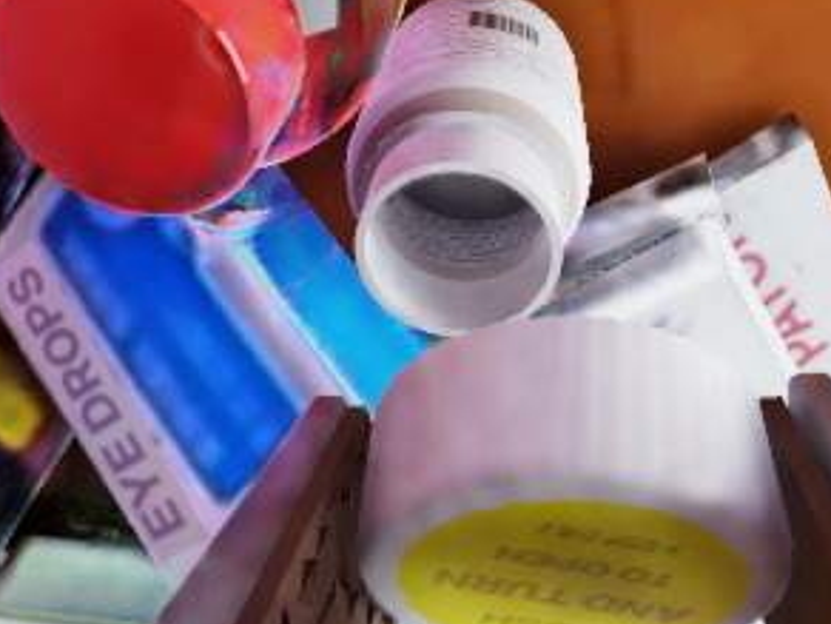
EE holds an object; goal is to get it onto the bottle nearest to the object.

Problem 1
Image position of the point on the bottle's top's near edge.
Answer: [458, 161]
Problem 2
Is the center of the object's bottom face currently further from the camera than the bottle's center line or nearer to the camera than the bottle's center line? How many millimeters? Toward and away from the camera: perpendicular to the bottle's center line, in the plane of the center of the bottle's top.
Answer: 8 mm nearer
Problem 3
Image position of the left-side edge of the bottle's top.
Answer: [354, 252]
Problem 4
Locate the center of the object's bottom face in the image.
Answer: [561, 442]
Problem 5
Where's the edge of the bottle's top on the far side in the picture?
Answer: [457, 338]
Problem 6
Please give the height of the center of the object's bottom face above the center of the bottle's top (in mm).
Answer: 45
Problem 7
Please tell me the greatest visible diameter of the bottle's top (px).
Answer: 207
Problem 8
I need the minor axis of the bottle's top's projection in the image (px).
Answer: 173
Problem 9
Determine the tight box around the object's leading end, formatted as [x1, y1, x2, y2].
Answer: [372, 314, 760, 535]
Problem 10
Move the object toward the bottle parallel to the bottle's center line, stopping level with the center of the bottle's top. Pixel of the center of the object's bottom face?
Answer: [550, 214]
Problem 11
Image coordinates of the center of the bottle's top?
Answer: [457, 255]
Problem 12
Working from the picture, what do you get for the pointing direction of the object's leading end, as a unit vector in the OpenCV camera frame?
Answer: [0.07, -0.71, 0.70]
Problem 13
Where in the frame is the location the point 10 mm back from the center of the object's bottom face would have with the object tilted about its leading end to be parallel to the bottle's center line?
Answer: [565, 524]
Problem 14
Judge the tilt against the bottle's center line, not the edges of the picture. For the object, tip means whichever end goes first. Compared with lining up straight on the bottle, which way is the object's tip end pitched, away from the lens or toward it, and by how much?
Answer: Toward the lens, 11°
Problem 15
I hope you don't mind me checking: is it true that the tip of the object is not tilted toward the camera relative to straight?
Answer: No
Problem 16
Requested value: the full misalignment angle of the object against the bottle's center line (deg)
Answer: 11
